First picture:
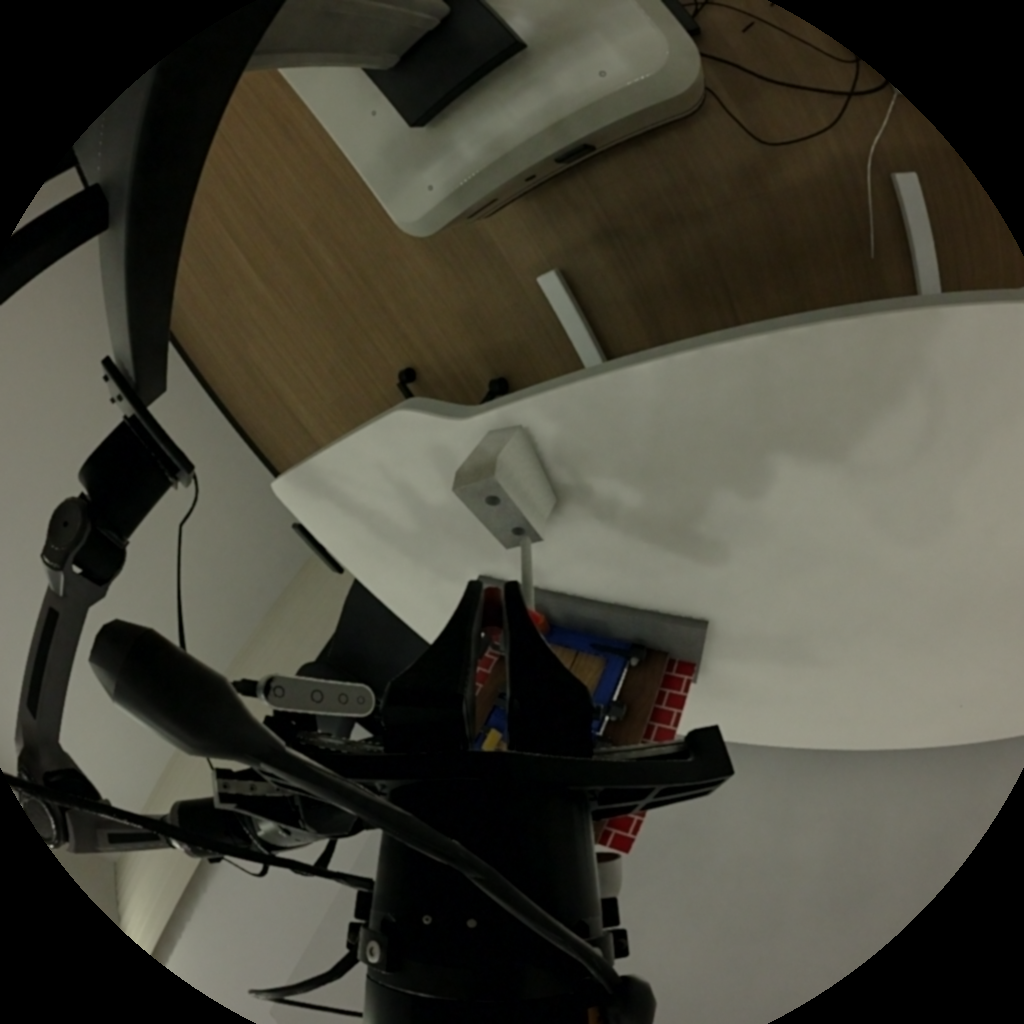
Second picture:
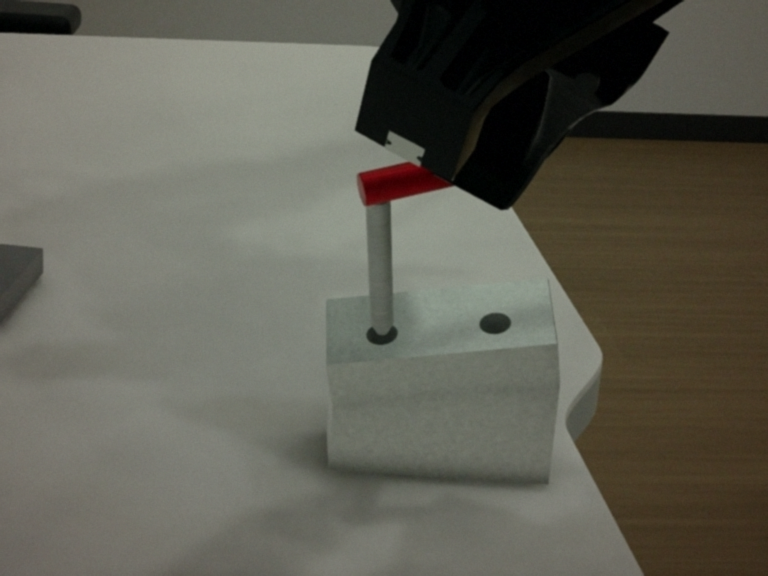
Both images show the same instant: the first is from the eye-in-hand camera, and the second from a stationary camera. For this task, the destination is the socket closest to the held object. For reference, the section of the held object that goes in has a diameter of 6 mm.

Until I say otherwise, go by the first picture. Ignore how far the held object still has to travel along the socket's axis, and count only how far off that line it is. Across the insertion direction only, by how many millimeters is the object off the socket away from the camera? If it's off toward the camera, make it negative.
-3.0 mm

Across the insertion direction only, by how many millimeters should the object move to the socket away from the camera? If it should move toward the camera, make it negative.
+3.0 mm

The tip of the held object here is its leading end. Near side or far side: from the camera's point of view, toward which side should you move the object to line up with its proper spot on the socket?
Far side

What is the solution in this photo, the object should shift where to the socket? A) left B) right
A

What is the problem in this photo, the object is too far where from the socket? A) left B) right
B

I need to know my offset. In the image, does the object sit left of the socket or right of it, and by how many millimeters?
Right of it, 4.3 mm

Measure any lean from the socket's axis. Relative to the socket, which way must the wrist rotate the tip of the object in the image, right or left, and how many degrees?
Right, 3.7 degrees

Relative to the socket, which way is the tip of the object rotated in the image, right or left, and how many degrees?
Left, 3.7 degrees

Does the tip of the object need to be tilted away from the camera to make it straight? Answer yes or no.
no

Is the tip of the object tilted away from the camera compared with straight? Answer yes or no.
yes
